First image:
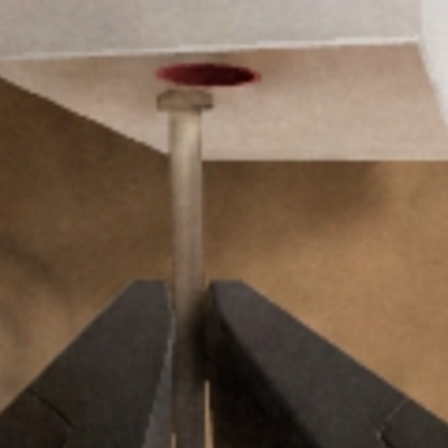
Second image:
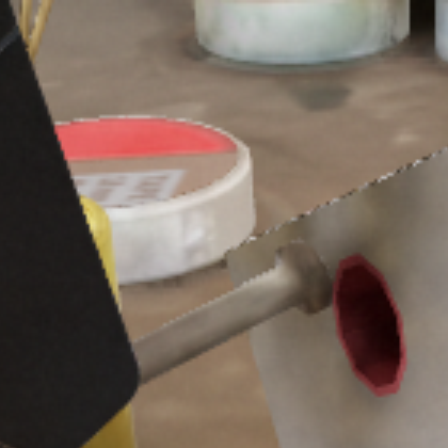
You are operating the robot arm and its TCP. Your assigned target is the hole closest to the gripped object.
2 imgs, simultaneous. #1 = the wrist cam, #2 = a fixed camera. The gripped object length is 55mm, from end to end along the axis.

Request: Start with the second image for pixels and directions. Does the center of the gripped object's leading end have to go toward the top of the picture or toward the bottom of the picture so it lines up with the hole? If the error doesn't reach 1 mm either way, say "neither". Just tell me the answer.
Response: Down
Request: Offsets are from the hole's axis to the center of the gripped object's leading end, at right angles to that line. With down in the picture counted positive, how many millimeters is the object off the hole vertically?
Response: -6.0 mm
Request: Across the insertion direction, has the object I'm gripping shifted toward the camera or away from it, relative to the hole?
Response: It has shifted away from the camera.
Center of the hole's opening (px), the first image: x=207, y=76
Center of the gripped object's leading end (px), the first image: x=185, y=89
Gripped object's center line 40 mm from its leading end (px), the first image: x=189, y=435
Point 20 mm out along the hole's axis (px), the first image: x=200, y=241
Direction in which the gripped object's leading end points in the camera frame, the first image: [-0.01, -1.00, 0.00]
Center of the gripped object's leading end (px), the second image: x=318, y=270
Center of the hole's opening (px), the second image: x=368, y=326
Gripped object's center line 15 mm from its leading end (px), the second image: x=180, y=341
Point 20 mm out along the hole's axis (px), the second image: x=169, y=382
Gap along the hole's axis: 3.0 mm
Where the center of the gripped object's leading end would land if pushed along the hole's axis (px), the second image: x=346, y=262
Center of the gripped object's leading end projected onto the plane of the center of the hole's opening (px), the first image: x=186, y=64
